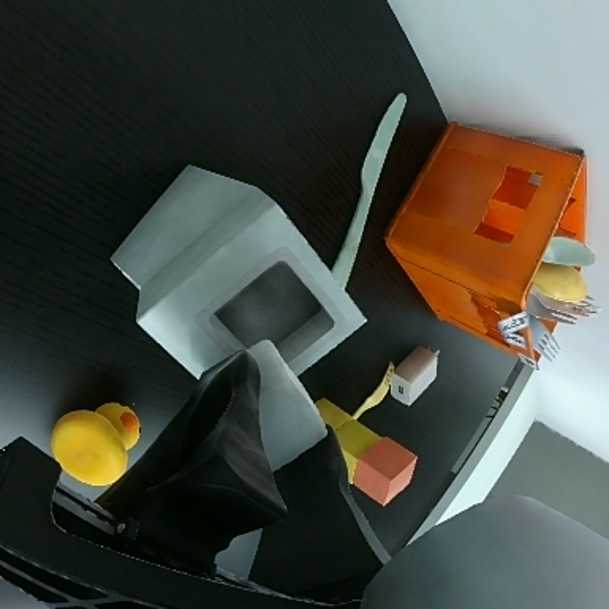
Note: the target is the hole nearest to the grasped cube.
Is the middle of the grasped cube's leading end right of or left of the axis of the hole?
left
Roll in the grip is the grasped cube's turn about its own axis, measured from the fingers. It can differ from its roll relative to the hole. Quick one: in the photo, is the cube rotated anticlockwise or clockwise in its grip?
It's rotated clockwise in its grip.
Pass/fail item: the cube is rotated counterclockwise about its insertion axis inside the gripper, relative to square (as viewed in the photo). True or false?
False
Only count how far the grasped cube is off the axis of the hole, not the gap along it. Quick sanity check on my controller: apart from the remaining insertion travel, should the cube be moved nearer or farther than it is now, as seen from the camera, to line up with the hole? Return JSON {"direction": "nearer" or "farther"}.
{"direction": "nearer"}
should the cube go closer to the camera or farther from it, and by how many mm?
closer to the camera, 19.3 mm
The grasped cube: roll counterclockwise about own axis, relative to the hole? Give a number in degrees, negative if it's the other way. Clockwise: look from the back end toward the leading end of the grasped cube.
-7
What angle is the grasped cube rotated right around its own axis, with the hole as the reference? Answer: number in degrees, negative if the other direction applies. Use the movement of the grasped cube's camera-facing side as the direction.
7
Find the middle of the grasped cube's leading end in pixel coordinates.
(252, 389)
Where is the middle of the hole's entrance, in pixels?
(273, 322)
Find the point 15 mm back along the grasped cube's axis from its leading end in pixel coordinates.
(262, 411)
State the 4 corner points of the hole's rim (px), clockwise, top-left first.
(204, 320), (282, 256), (337, 324), (266, 380)
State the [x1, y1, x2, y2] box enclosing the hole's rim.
[204, 256, 337, 380]
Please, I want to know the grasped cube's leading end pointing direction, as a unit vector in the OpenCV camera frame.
[-0.23, -0.32, 0.92]
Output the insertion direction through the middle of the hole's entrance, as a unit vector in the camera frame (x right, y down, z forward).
[-0.18, -0.37, 0.91]
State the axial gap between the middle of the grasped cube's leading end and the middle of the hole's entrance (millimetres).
8.2 mm
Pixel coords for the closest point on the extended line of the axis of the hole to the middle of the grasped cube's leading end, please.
(278, 332)
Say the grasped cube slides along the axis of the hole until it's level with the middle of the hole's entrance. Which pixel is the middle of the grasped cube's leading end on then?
(249, 378)
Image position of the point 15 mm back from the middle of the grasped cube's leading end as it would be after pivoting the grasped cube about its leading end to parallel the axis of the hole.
(260, 413)
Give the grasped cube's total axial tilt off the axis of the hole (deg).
4°
